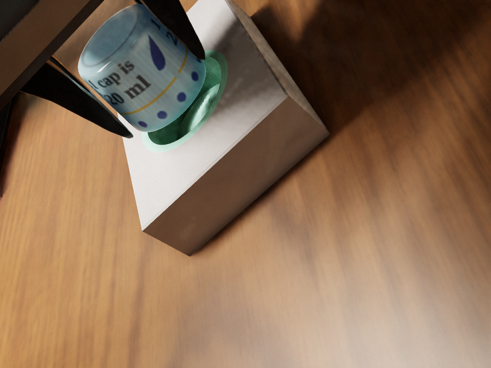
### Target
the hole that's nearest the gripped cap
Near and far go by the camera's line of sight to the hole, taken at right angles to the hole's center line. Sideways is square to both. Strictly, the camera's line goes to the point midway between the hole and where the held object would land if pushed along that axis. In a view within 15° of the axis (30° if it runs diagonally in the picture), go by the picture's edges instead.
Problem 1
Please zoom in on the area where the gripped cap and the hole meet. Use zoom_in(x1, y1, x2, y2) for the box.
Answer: zoom_in(80, 50, 270, 240)
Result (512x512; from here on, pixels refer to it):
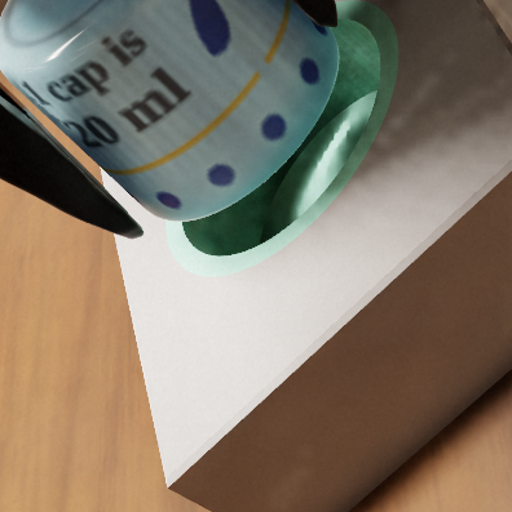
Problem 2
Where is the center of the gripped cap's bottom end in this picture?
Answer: (242, 122)
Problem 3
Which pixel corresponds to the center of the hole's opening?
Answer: (276, 135)
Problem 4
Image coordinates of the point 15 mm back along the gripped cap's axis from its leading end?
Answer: (165, 48)
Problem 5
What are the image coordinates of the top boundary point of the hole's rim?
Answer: (360, 23)
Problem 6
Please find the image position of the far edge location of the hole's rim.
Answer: (226, 97)
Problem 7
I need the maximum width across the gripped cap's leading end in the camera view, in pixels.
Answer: 256
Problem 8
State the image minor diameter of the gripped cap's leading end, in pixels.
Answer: 122
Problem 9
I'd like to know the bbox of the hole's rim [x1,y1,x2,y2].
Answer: [180, 19, 379, 255]
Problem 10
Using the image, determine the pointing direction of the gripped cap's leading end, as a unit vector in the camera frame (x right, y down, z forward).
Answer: [0.57, 0.53, 0.63]
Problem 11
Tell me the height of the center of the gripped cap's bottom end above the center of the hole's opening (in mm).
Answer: 4.1
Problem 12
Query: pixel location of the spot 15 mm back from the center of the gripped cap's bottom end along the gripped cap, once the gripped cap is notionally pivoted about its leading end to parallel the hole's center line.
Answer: (157, 57)
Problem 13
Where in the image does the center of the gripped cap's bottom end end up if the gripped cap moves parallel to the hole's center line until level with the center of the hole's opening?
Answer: (264, 139)
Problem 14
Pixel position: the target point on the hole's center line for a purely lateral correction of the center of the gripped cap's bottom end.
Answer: (254, 118)
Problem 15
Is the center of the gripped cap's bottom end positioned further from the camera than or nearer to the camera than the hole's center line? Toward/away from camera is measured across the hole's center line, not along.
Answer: further
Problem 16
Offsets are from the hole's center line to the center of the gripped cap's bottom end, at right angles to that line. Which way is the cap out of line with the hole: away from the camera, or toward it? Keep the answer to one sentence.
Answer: It is out of line away from the camera.
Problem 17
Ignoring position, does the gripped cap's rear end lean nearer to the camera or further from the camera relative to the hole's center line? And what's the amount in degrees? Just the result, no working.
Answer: 1° nearer
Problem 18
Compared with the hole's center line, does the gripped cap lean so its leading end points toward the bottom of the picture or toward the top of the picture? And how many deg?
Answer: 6° down
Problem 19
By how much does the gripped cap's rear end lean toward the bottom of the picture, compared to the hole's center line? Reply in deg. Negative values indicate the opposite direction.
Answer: -6
